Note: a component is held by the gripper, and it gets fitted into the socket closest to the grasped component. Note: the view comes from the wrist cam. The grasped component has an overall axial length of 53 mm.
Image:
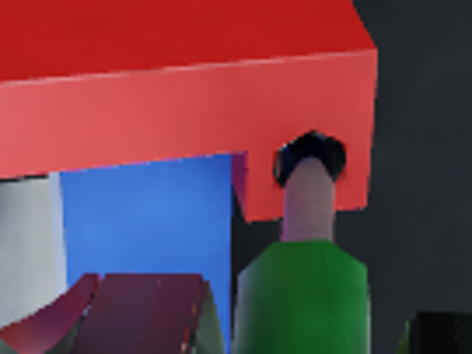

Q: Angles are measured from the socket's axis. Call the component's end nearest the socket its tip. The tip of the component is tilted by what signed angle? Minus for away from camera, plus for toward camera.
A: -6°
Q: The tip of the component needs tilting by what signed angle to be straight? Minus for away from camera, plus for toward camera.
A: +6°
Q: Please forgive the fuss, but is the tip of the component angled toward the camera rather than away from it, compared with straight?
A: No
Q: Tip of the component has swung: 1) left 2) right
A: 2
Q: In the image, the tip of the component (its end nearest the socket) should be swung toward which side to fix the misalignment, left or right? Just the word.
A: left
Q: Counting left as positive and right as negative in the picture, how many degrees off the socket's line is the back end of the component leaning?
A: 14°
